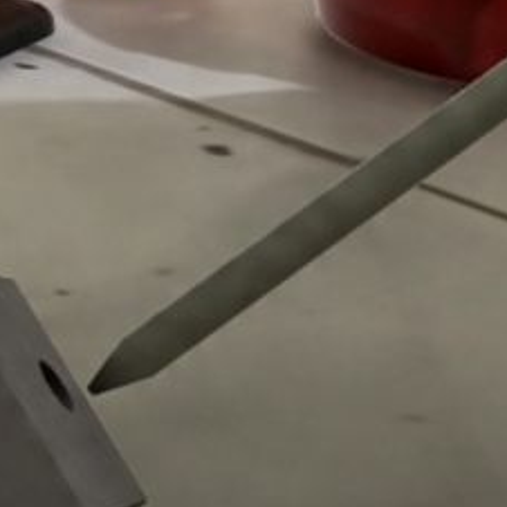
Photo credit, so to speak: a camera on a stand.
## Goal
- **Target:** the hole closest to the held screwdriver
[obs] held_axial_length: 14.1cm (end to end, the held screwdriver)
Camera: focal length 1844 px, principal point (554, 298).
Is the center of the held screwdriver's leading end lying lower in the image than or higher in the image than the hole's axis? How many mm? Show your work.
Leading end at (90, 391), hole at (56, 386)
Gap along the axis ≈ 3.0 mm
Pushed straight in, it lands at (64, 407)
Its miss has a component of 22.2 px down in the image
Scale that way ≈ 9.97 px/mm
Offset = 22.2 / 9.97 = 2.2 mm
Answer: 2.2 mm lower
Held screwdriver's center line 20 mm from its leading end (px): (252, 274)
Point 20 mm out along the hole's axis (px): (226, 282)
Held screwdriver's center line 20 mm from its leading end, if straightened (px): (261, 287)
